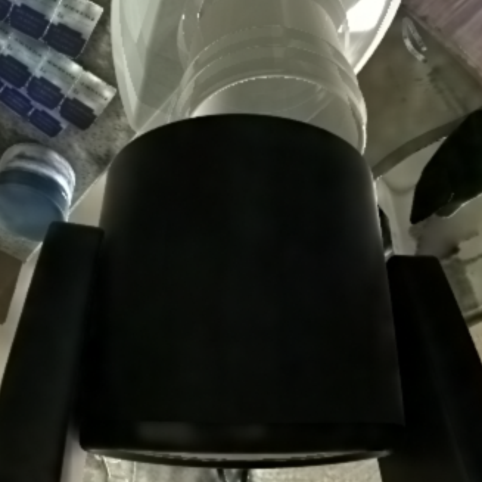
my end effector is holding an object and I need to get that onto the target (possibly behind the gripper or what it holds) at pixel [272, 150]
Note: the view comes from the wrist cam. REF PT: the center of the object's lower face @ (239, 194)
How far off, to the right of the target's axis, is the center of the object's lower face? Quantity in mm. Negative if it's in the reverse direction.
-6
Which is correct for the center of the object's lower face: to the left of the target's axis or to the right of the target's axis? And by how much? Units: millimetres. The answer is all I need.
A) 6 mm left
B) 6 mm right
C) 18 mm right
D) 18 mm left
A
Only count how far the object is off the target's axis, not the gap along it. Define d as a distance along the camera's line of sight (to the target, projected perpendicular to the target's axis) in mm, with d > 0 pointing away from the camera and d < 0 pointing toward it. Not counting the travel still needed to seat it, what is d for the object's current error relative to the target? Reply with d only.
-3
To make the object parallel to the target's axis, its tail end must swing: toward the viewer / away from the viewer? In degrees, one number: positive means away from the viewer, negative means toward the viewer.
-12
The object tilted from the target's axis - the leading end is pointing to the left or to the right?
Right
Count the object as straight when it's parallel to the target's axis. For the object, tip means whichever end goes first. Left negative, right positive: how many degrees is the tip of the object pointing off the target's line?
2°
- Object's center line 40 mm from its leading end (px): (239, 457)
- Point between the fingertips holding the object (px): (237, 281)
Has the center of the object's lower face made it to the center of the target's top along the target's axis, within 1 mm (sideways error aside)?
No
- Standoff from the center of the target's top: 14 mm
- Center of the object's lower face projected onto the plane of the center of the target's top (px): (238, 138)
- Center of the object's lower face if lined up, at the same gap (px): (277, 206)
